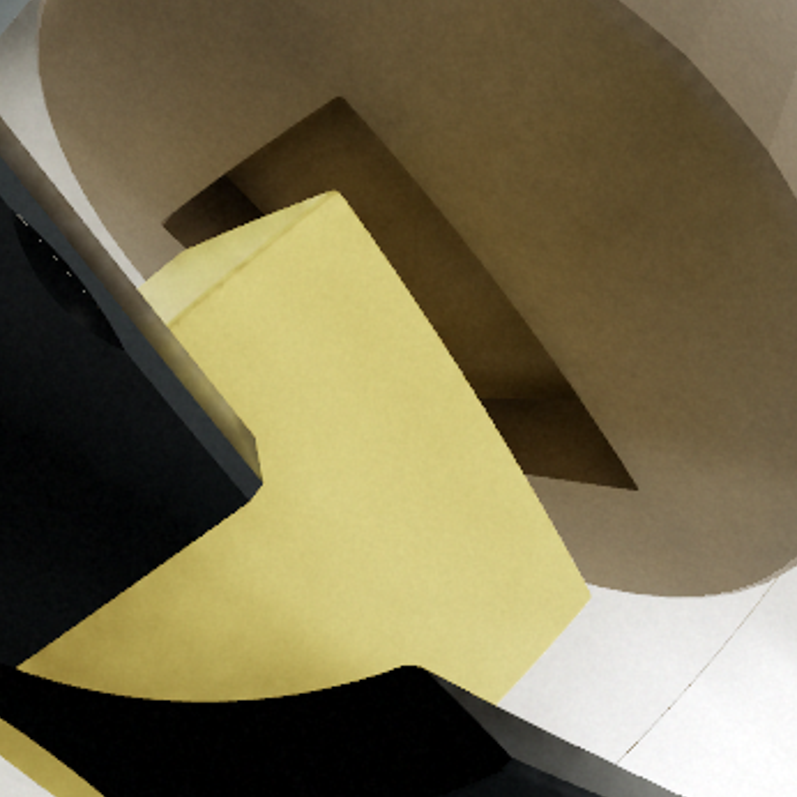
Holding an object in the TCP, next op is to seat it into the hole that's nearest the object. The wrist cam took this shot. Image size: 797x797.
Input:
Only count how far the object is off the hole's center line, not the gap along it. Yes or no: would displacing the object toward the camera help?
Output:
Yes

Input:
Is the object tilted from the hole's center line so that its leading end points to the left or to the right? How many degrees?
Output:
right, 8.8°

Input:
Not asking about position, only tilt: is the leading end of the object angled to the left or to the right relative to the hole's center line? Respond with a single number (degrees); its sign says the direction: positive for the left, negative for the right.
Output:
-8.8

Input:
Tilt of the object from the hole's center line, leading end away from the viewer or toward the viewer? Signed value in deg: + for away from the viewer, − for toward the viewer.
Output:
-3.0

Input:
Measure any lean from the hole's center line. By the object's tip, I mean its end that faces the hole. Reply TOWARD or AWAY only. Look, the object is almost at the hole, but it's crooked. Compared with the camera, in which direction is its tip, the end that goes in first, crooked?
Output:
TOWARD

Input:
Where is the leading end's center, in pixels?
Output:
(367, 396)

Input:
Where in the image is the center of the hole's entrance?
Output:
(373, 333)

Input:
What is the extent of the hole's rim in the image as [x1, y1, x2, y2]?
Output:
[159, 92, 640, 491]

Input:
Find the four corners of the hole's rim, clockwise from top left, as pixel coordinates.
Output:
(159, 223), (340, 92), (640, 491), (387, 454)

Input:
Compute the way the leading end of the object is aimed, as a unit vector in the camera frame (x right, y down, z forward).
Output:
[0.72, -0.68, 0.16]

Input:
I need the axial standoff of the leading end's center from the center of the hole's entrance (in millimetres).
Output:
6.8 mm

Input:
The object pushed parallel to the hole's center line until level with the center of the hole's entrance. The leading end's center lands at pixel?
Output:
(394, 361)

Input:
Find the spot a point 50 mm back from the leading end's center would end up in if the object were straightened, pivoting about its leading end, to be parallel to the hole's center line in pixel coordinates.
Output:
(147, 682)

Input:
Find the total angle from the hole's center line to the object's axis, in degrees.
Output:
9.3°
